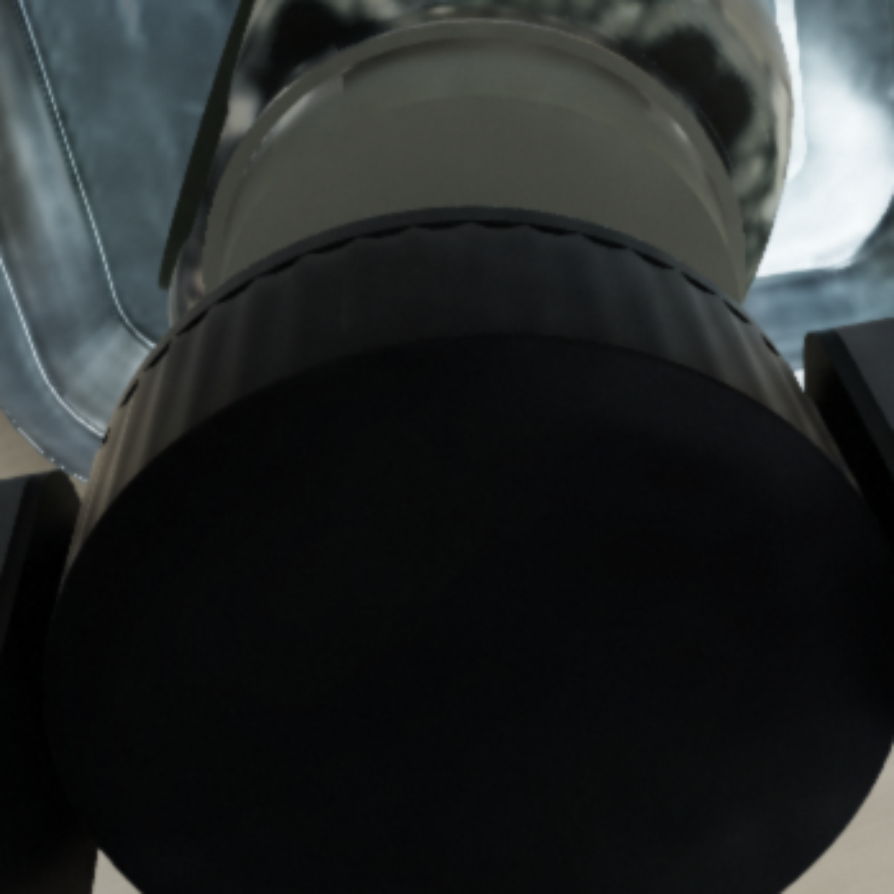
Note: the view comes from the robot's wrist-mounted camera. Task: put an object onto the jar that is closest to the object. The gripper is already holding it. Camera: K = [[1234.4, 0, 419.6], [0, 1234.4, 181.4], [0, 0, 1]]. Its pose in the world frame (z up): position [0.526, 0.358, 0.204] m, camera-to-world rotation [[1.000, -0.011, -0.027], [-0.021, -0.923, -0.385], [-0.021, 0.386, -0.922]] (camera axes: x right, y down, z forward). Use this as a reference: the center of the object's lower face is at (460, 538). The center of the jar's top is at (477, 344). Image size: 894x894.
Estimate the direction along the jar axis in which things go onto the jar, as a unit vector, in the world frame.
[0.00, 0.00, -1.00]

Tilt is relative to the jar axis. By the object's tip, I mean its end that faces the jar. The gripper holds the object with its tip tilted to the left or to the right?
The tip is tilted to the left.

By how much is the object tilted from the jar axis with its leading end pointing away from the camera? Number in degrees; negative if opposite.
0.0

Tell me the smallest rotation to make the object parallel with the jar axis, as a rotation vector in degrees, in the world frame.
[0, -3, 0]

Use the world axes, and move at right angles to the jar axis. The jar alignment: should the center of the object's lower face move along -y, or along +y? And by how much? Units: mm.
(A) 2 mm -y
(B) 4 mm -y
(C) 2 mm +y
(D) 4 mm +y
D

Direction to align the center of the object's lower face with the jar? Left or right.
Right

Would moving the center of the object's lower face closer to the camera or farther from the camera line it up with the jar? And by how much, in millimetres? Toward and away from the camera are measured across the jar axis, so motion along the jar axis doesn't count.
Closer, 4 mm

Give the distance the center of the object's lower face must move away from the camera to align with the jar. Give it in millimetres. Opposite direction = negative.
-4

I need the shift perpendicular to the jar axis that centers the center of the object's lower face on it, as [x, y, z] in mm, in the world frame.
[2.1, 4.1, 0.0]

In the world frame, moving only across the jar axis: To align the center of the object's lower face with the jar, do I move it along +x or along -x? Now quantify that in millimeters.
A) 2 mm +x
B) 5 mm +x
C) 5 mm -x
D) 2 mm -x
A

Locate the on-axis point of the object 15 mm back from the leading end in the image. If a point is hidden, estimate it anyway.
(473, 667)

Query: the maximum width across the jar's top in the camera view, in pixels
524 px

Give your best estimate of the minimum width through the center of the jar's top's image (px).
456 px

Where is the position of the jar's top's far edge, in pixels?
(483, 557)

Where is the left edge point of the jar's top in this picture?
(214, 350)

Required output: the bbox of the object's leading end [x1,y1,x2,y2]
[90, 206, 823, 803]

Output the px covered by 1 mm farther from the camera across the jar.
8.3

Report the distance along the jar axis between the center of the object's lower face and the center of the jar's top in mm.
26 mm

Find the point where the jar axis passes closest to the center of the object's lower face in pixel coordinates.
(484, 499)

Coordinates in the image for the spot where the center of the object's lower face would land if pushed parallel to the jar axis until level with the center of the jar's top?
(457, 378)
